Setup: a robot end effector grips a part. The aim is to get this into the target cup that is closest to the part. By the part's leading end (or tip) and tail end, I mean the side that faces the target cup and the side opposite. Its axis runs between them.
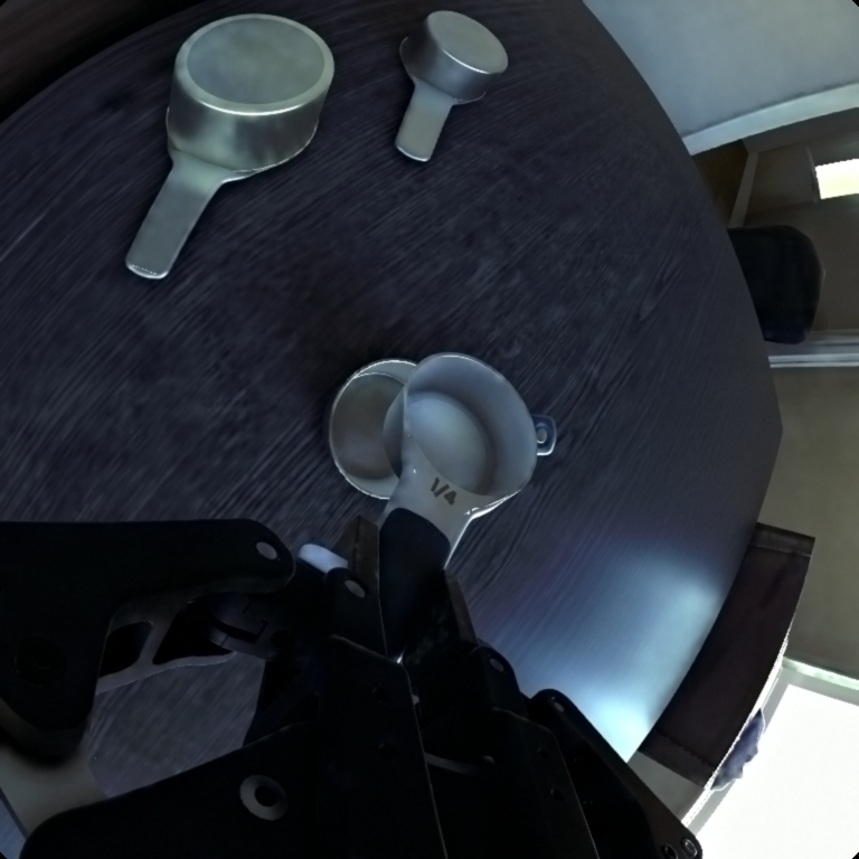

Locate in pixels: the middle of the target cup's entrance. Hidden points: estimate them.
(397, 429)
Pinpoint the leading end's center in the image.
(442, 446)
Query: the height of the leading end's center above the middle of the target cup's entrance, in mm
28
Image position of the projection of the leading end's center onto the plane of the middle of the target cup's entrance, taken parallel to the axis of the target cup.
(412, 441)
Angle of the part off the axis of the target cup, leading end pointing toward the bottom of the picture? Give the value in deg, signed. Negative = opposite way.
27.8
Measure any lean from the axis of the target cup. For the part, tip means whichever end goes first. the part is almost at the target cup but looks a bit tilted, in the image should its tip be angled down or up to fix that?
its tip should be angled up.
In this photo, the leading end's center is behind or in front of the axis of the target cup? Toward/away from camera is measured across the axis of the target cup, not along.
Behind
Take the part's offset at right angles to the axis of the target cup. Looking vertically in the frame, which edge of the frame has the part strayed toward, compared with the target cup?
The bottom edge
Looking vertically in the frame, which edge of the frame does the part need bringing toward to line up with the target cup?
The top edge
